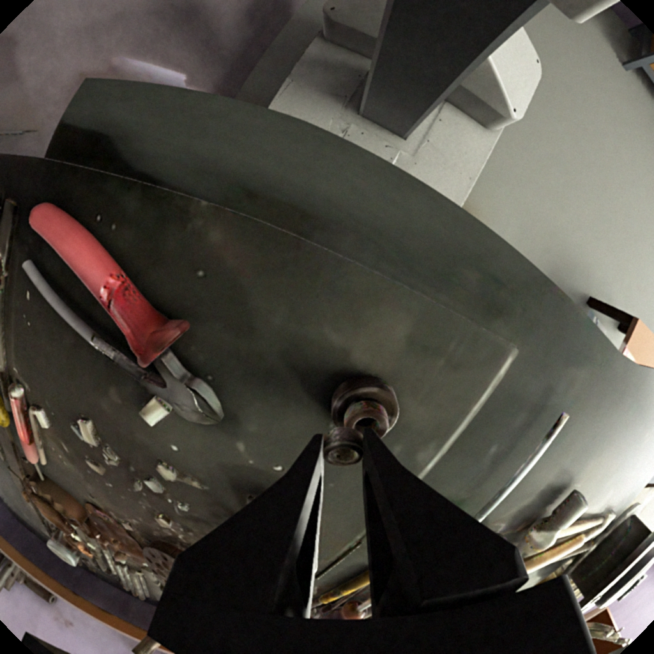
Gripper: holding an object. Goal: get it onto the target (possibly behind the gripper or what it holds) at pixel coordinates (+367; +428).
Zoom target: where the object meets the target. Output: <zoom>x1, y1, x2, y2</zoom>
<zoom>250, 330, 430, 510</zoom>
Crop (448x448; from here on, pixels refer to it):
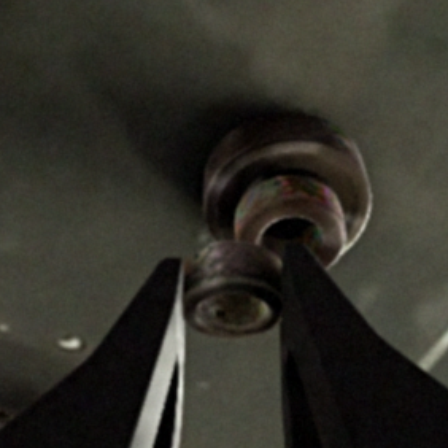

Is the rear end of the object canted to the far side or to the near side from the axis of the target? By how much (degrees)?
11.4° to the far side

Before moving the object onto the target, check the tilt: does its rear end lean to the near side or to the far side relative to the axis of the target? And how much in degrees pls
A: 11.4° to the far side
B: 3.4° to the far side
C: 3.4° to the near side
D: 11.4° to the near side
A

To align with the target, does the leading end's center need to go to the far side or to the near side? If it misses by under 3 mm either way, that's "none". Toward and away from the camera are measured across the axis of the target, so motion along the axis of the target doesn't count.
Far side

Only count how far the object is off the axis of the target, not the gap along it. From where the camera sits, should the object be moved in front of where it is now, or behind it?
behind
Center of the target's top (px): (291, 244)
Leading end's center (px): (232, 268)
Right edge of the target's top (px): (347, 238)
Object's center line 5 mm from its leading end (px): (232, 293)
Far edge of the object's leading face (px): (236, 297)
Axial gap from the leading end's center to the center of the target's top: 9.4 mm
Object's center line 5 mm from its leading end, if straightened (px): (232, 289)
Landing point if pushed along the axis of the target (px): (231, 232)
